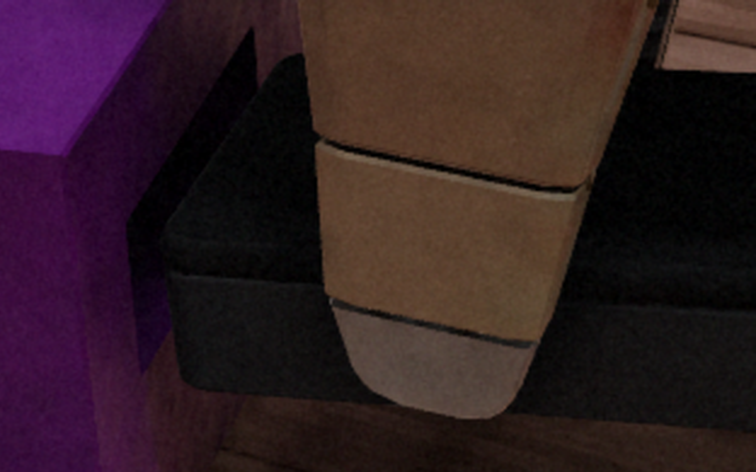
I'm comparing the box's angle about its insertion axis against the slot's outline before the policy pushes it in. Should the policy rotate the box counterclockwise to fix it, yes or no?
Yes.

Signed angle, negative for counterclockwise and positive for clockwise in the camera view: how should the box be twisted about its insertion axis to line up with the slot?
-2°

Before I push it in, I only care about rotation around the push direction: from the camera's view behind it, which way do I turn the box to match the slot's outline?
Counterclockwise

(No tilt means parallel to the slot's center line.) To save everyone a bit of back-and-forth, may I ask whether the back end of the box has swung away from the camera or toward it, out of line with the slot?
Toward

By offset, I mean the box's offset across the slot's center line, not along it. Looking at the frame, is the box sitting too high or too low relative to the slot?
Too low

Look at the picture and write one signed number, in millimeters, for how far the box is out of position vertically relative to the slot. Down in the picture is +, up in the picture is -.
+2.5 mm

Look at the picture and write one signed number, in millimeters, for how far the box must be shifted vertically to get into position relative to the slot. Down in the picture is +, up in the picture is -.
-2.5 mm

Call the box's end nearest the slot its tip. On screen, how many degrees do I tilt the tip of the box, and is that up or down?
3°, up

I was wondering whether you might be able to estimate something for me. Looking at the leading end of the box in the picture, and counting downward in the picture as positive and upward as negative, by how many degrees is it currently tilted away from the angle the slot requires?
+3°

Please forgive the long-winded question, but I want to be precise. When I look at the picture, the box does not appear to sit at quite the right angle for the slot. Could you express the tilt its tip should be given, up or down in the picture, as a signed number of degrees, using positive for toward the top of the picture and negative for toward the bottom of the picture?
+3°

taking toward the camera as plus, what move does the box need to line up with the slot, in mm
-4.0 mm

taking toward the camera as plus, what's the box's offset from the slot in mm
+4.0 mm

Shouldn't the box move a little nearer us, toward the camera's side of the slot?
No
